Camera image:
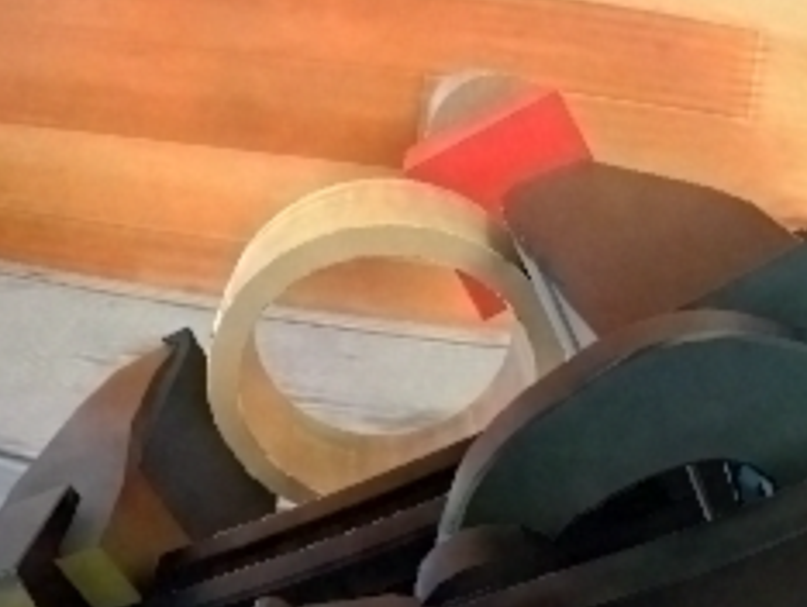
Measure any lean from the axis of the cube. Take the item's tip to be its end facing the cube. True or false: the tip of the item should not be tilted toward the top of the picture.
True

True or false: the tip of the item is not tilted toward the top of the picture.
False

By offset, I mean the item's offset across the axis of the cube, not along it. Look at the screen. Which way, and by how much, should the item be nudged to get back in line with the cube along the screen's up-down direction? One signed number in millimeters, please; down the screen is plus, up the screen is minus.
-9.7 mm

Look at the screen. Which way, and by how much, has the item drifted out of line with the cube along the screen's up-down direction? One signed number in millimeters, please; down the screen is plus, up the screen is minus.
+9.7 mm

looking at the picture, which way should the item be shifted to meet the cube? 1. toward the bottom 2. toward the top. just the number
2

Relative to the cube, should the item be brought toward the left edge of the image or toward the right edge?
It should be brought toward the right edge.

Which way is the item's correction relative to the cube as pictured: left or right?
Right

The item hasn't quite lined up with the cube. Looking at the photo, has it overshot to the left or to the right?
It has overshot to the left.

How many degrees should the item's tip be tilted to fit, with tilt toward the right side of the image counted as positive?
5°
